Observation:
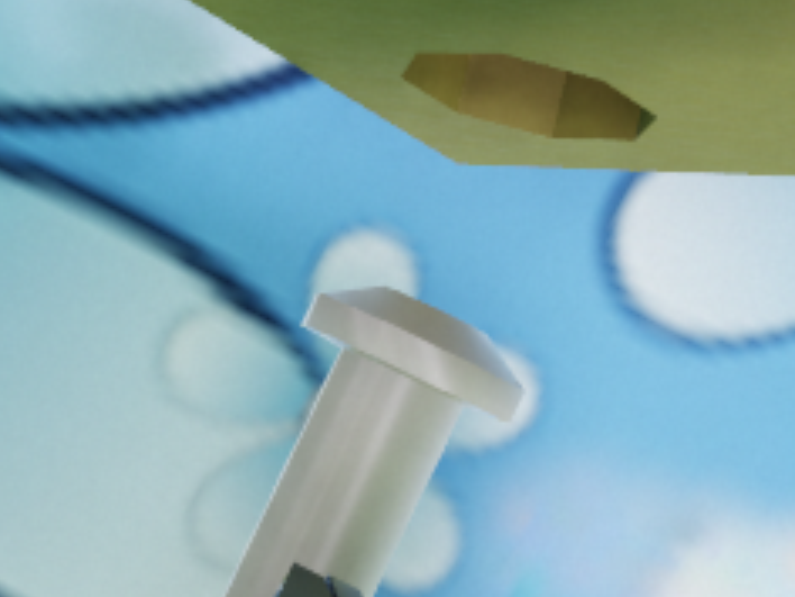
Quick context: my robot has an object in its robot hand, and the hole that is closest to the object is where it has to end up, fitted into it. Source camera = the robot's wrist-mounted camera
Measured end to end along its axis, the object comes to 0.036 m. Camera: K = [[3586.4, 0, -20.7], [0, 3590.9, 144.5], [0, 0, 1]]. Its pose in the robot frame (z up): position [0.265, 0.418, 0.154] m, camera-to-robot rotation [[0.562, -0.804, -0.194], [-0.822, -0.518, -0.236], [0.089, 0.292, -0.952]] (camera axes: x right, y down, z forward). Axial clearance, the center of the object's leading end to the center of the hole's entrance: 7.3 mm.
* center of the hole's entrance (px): [527, 97]
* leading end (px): [434, 309]
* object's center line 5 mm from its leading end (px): [372, 439]
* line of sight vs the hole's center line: 73.9°
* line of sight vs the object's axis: 87.7°
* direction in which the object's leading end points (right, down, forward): [0.44, -0.90, 0.03]
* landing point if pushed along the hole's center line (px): [481, 114]
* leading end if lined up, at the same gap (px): [479, 298]

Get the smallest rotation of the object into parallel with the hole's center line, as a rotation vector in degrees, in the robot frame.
[0, 14, 7]

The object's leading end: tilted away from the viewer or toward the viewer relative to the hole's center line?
toward

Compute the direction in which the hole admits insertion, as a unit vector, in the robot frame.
[0.85, 0.22, -0.47]

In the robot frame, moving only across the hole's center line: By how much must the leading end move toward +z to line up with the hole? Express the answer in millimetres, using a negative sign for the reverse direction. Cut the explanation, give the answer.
3.2

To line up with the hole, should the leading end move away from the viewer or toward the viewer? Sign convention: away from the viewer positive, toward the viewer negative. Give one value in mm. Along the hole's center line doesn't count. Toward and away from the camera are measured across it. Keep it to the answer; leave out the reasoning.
-3.4

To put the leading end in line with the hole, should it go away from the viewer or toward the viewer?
toward

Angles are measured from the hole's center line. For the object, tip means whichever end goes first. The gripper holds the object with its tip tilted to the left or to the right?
The tip is tilted to the right.

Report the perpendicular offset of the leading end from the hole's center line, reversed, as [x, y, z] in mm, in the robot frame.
[1.7, 0.2, 3.2]
